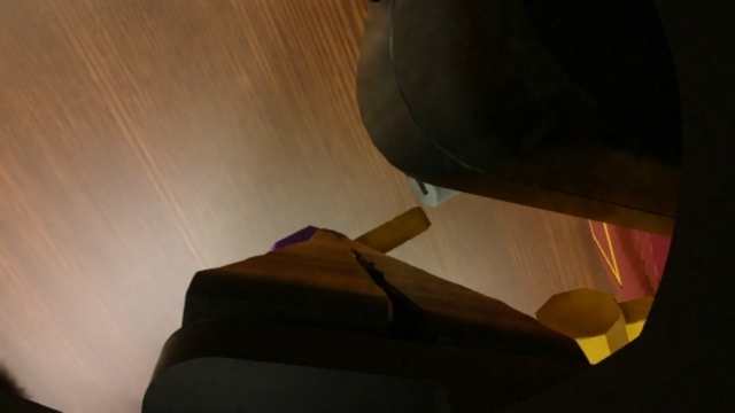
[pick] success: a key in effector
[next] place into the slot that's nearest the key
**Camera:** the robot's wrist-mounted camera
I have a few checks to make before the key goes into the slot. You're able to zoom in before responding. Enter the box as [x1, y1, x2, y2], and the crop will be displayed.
[310, 110, 480, 280]
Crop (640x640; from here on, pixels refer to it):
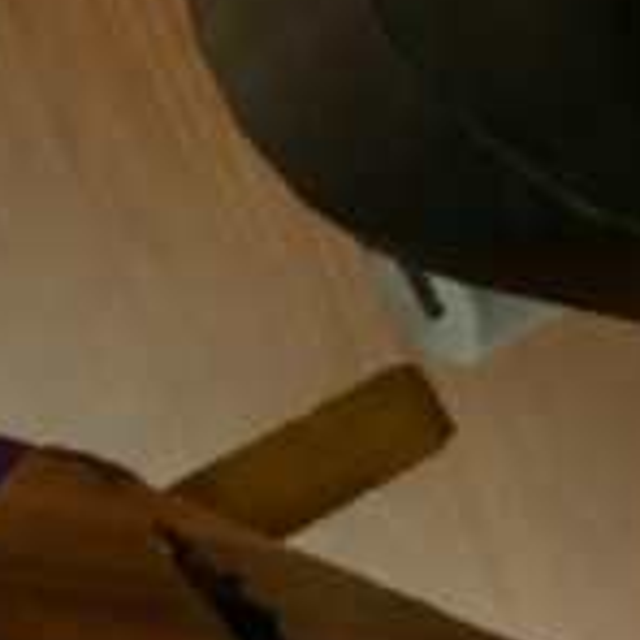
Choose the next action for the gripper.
Swing the key's tail end 12 deg to the far side, pivoting on its leading end. Move the key 10.1 mm toward the top of the picture and 7.6 mm to the near side. Then push it straight in.
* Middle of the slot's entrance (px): [410, 267]
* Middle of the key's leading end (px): [435, 397]
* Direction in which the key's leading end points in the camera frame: [0.80, -0.41, 0.44]
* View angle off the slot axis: 69 deg
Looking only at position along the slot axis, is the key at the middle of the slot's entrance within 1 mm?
Yes
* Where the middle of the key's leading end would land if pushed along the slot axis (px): [440, 395]
